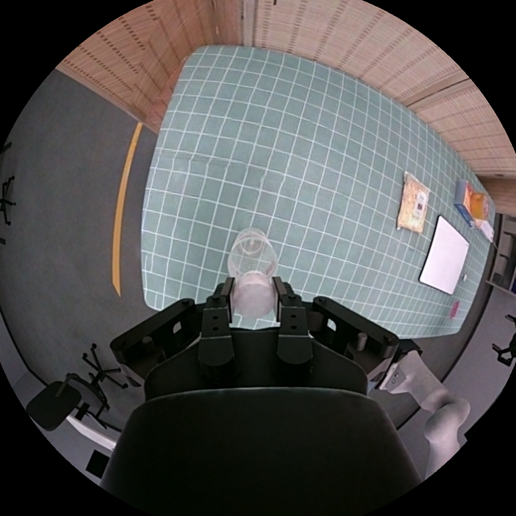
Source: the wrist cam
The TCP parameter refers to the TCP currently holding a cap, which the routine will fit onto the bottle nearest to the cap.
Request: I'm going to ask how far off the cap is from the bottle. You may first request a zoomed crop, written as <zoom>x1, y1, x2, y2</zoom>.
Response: <zoom>210, 230, 310, 330</zoom>
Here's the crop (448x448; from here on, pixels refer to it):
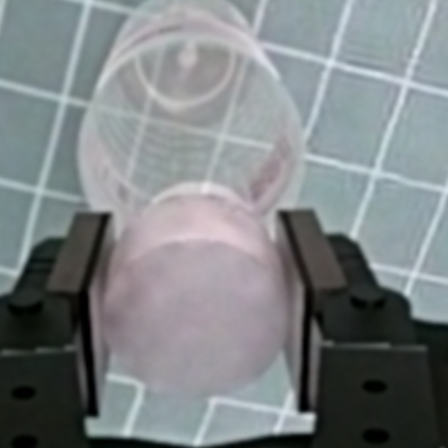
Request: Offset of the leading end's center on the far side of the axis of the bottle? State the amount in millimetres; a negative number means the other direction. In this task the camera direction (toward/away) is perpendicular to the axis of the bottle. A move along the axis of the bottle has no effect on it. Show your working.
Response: Leading end at (195, 270), bottle at (197, 238)
Gap along the axis ≈ 27.4 mm
Pushed straight on, it lands at (192, 217)
Its miss has a component of 21.3 px closer to the camera
Scale that way ≈ 4.3 px/mm
Offset = 21.3 / 4.3 = 5.0 mm
Answer: -5.0
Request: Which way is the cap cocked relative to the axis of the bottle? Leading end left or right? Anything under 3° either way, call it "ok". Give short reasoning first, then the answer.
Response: Leading end at (195, 270)
20 mm back along its center line: (196, 321)
If it were straight, that would be at (198, 321)
The difference has a component of 1.8 px left
At about 6.16 px/mm, that's 1.8 / 6.16 = 0.3 mm
Its tail end leans asin(0.3 / 20) = 1° that way, so its leading end points right
Answer: ok
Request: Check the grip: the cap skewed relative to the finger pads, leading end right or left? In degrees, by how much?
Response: 0°
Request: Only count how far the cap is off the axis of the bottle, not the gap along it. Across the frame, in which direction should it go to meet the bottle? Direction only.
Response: right
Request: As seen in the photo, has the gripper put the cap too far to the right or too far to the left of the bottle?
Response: It has put it too far to the left.
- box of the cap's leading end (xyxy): [112, 192, 278, 342]
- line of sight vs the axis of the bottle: 23°
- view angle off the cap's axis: 25°
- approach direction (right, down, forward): [-0.04, -0.26, 0.96]
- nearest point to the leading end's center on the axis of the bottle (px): (201, 294)
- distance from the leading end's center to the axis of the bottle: 5.0 mm
